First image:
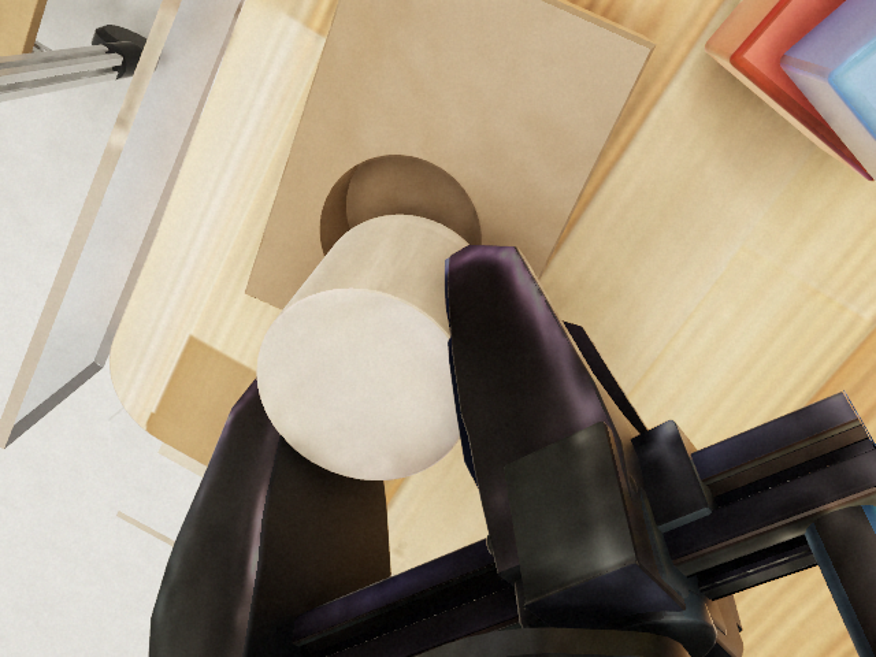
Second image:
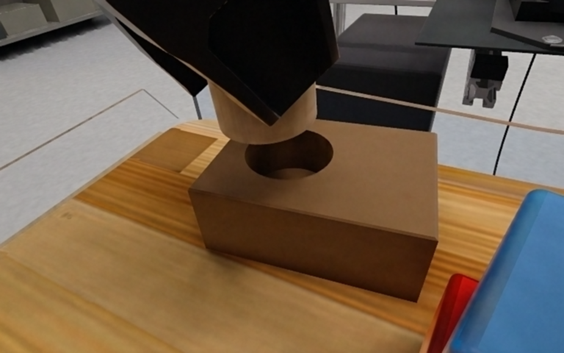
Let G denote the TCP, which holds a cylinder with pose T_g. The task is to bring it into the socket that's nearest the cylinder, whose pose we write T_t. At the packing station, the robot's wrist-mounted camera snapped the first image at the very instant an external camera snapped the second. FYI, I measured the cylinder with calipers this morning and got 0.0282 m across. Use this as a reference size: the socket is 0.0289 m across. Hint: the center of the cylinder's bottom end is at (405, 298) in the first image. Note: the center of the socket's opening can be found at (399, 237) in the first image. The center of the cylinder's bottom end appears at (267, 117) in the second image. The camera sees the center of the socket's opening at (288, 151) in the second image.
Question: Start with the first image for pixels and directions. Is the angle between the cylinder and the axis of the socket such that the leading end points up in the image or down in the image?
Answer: up

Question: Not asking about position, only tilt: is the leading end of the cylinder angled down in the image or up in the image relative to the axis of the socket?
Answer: up

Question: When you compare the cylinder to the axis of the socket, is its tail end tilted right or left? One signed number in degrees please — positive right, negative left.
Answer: 0

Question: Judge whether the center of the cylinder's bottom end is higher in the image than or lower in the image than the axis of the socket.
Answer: lower
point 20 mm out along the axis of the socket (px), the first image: (372, 274)
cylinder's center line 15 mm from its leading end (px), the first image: (386, 339)
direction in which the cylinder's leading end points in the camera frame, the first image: [0.15, -0.43, 0.89]
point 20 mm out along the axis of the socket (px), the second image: (285, 94)
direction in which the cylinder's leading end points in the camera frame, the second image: [0.11, 0.77, 0.63]
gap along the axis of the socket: 15 mm
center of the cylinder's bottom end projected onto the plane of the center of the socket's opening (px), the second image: (272, 160)
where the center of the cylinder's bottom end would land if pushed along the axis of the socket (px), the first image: (422, 268)

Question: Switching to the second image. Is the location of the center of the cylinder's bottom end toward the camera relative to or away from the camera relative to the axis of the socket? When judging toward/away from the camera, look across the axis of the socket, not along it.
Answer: toward
